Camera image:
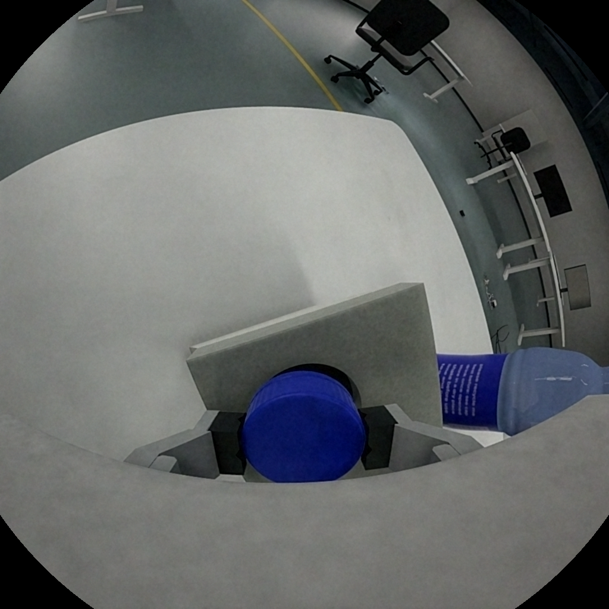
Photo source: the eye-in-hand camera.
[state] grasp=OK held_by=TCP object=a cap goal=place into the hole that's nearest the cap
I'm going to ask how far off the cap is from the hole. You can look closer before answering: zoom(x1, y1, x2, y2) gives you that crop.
zoom(180, 260, 420, 500)
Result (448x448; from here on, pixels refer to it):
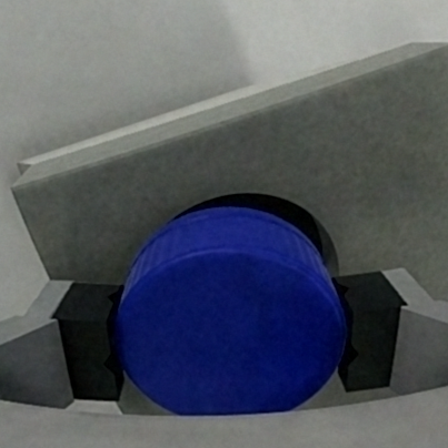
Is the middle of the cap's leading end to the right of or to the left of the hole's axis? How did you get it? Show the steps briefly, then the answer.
Leading end at (228, 298), hole at (240, 290)
Gap along the axis ≈ 6.2 mm
Pushed straight in, it lands at (223, 284)
Its miss has a component of 14.3 px to the left
Scale that way ≈ 4.69 px/mm
Offset = 14.3 / 4.69 = 3.0 mm
Final answer: left
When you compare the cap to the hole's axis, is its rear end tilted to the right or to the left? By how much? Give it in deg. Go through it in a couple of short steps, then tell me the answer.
Leading end at (228, 298)
10 mm back along its center line: (229, 325)
If it were straight, that would be at (237, 324)
The difference has a component of 7.8 px to the left
At about 5.5 px/mm, that's 7.8 / 5.5 = 1.4 mm
Its rear end leans asin(1.4 / 10) = 8° that way, so its leading end points to the right
Final answer: left, 8 degrees
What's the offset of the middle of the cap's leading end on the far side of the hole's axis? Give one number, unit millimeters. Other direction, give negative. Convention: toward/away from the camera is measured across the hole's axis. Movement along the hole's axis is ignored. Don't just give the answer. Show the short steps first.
Leading end at (228, 298), hole at (240, 290)
Gap along the axis ≈ 6.2 mm
Pushed straight in, it lands at (223, 284)
Its miss has a component of 11.6 px nearer to the camera
Scale that way ≈ 3.94 px/mm
Offset = 11.6 / 3.94 = 2.9 mm
Final answer: -2.9
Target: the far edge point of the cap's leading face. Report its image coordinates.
(256, 370)
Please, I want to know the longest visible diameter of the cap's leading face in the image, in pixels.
200 px
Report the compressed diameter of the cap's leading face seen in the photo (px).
167 px
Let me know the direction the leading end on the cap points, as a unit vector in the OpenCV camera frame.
[-0.03, -0.08, 1.00]
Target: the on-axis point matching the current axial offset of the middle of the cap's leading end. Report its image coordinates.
(246, 304)
